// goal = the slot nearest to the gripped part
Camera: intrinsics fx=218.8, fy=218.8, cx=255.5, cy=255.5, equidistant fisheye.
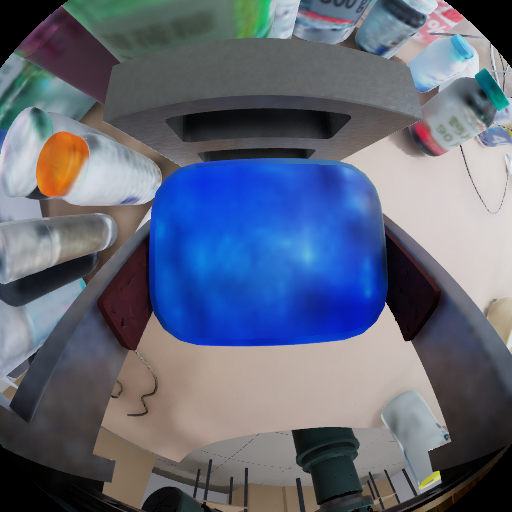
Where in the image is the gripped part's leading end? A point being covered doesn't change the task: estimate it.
(265, 174)
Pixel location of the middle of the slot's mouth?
(258, 125)
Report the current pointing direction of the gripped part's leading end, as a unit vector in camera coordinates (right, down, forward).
[-0.03, -1.00, 0.04]
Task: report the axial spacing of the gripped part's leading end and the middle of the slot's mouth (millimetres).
22.9
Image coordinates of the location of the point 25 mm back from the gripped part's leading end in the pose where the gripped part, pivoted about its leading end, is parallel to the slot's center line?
(268, 251)
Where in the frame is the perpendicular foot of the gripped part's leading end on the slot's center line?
(261, 180)
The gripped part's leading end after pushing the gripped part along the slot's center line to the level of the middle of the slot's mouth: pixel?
(262, 110)
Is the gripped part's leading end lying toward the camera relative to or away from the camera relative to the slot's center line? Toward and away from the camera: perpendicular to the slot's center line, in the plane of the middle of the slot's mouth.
toward
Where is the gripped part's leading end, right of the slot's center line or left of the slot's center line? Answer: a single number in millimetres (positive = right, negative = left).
1.6
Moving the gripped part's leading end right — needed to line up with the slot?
no
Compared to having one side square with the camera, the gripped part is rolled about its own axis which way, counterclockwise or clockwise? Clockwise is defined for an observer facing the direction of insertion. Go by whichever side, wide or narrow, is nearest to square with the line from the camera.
clockwise
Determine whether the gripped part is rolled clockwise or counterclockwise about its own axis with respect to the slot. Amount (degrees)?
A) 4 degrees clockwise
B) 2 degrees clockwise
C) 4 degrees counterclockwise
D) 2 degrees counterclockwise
D
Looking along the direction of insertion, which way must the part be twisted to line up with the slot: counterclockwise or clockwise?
clockwise
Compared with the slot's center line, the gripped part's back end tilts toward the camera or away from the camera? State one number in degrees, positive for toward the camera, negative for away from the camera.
14
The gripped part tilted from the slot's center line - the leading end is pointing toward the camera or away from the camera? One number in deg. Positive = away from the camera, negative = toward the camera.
14
